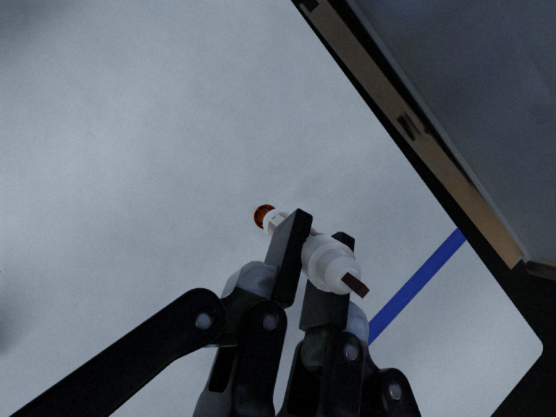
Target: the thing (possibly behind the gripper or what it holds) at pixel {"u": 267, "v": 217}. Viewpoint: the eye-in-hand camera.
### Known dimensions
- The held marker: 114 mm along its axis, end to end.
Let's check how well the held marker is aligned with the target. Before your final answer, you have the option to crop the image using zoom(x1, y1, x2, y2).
zoom(220, 180, 320, 280)
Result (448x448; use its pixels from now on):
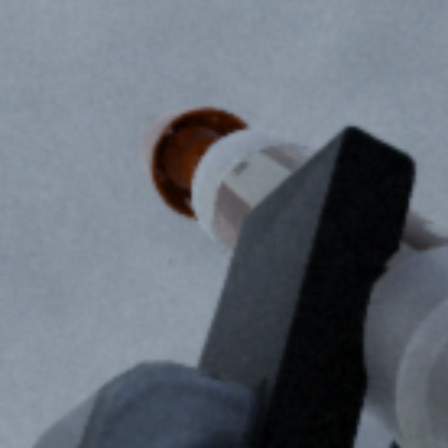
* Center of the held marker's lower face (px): [253, 190]
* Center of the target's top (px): [214, 168]
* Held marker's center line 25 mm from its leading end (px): [294, 222]
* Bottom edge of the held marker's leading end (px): [253, 252]
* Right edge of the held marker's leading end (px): [314, 188]
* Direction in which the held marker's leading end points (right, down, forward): [-0.21, -0.11, 0.97]
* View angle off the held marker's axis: 15 degrees
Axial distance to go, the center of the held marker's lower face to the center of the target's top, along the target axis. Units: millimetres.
Unclear from nearly end-on: probably 12 to 34 mm. A side view would settle it.
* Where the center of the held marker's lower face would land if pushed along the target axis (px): [226, 176]
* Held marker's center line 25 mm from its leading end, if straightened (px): [299, 215]
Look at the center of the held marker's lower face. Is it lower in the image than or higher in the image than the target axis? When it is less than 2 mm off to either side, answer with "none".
none
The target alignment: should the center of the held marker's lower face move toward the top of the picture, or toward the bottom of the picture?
Up
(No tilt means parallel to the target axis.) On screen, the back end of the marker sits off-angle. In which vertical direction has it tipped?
Down
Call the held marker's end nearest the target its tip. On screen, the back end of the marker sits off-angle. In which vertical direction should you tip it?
Up
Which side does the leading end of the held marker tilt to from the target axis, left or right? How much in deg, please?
2 degrees right
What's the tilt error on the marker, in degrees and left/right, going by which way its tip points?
2° right
